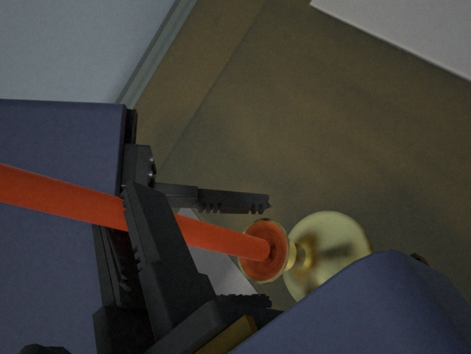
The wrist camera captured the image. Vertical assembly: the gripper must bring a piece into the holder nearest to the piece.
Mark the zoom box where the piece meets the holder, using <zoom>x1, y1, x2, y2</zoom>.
<zoom>200, 190, 320, 310</zoom>
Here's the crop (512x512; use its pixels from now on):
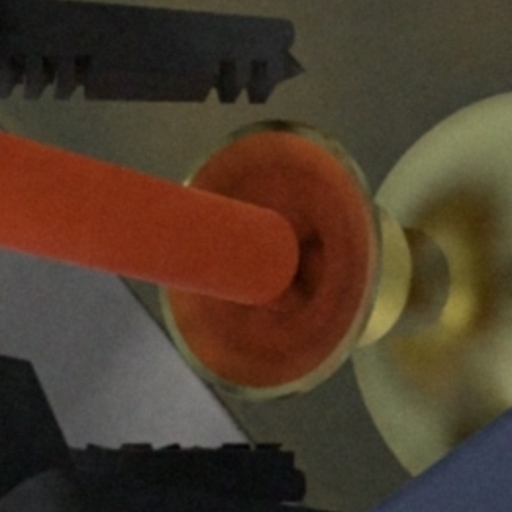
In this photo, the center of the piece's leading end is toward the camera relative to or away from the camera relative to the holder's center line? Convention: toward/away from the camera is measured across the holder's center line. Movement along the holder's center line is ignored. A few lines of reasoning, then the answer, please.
Leading end at [262, 257], holder at [261, 257]
Gap along the axis ≈ 6.2 mm
Pushed straight in, it lands at [292, 262]
Its miss has a component of 31.4 px toward the camera
Scale that way ≈ 6.43 px/mm
Offset = 31.4 / 6.43 = 4.9 mm
=> Toward
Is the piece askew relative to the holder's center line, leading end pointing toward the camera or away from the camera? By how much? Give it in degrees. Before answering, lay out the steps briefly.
If it were straight, the piece would be seen about 37° from end-on
It's seen about 35° from end-on
Its back end leans 37 - 35 = 2° toward the camera, so its leading end points away from the camera
=> Away, 2°
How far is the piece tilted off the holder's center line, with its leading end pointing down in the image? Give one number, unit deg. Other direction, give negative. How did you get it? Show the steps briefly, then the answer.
Leading end at [262, 257]
30 mm back along its center line: [107, 217]
If it were straight, that would be at [97, 229]
The difference has a component of 13.0 px up in the image
At about 9.26 px/mm, that's 13.0 / 9.26 = 1.4 mm
Its back end leans asin(1.4 / 30) = 3° that way, so its leading end points down in the image
=> 3
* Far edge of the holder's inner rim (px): [169, 241]
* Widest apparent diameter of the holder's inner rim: 247 px
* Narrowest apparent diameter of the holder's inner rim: 194 px
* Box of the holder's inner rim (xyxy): [167, 136, 363, 382]
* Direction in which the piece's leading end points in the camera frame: [0.61, 0.27, 0.74]
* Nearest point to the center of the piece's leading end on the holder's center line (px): [231, 252]
